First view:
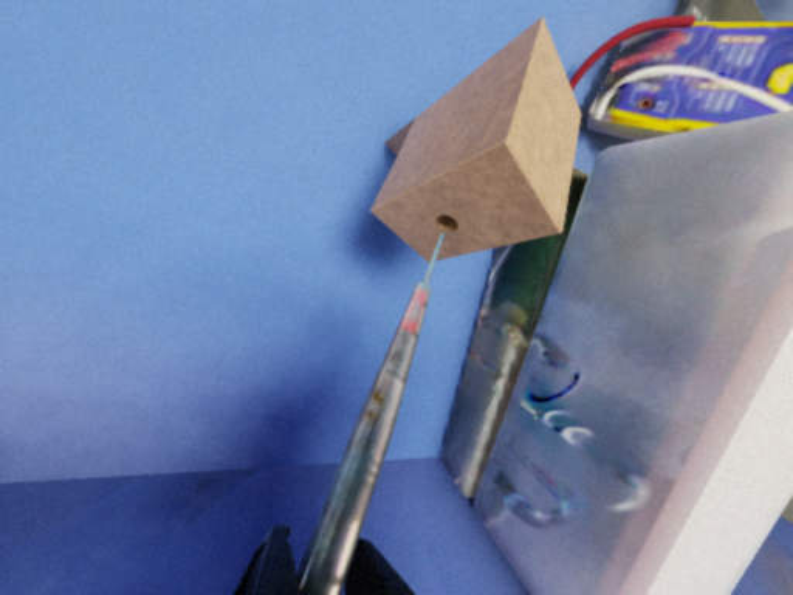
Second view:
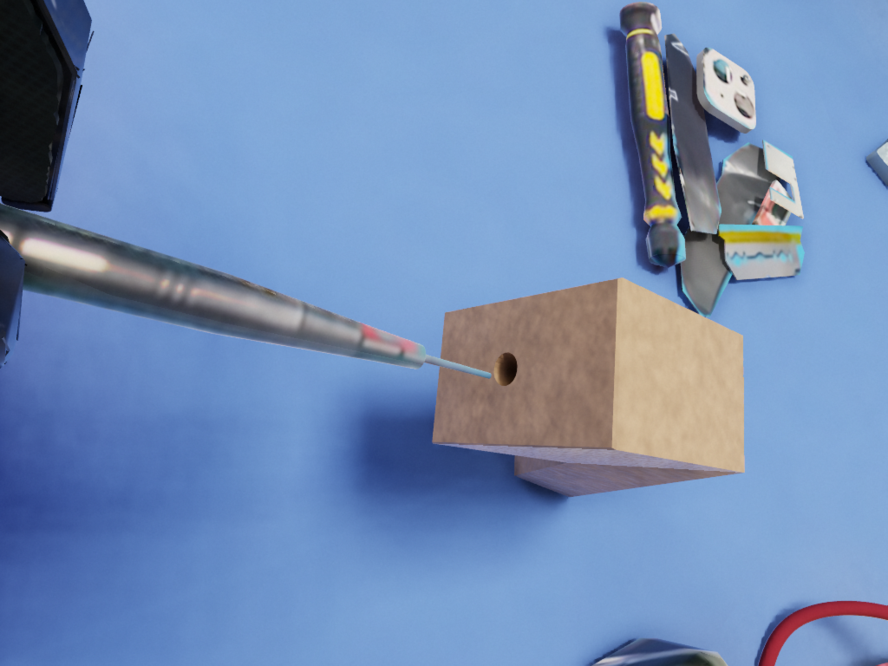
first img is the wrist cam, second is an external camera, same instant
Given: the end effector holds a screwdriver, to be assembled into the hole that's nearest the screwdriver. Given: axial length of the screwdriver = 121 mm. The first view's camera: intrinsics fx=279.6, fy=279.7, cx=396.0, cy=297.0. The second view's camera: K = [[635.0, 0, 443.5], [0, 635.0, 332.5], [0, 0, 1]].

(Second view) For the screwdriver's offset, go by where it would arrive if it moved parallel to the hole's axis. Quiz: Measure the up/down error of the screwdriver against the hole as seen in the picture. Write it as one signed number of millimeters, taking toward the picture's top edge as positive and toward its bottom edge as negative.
-2 mm
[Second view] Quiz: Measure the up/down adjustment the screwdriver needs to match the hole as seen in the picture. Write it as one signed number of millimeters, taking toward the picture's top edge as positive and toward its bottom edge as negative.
+2 mm
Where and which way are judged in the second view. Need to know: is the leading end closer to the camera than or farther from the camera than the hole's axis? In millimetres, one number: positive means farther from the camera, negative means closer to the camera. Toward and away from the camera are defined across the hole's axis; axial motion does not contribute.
2
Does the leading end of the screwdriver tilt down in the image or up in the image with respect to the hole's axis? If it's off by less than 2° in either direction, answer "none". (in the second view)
none
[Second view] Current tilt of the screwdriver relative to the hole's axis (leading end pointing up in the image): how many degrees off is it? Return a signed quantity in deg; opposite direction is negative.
-1
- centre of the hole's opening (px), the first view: x=447, y=223
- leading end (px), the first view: x=442, y=234
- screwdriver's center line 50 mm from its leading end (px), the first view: x=386, y=393
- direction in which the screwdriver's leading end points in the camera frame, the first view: [0.34, -0.86, 0.37]
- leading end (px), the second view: x=489, y=375
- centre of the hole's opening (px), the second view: x=505, y=369
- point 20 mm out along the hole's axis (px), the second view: x=432, y=349
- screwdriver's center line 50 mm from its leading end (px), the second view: x=268, y=316
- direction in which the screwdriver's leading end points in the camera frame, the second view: [0.74, 0.23, 0.64]
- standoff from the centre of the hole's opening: 2 mm
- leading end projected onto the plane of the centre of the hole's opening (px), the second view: x=497, y=377
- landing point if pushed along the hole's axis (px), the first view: x=444, y=228
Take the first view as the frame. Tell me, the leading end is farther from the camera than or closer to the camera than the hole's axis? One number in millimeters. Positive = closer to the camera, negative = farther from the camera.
-3
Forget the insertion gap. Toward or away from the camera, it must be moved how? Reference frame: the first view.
Toward the camera
